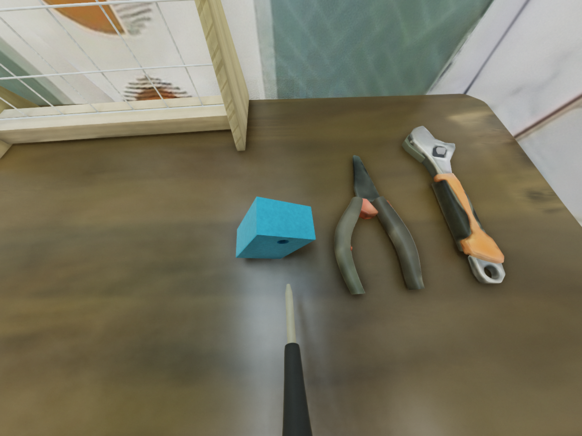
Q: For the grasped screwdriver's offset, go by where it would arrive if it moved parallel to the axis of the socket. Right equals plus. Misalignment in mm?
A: 1.6 mm

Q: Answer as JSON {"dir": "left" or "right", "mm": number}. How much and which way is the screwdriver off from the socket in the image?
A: {"dir": "right", "mm": 1.6}

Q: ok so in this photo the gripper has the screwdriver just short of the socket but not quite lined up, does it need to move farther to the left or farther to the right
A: farther to the left

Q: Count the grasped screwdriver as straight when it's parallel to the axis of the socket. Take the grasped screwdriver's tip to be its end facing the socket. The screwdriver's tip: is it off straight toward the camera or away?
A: Away, by 25.6°.

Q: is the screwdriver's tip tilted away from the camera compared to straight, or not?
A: yes
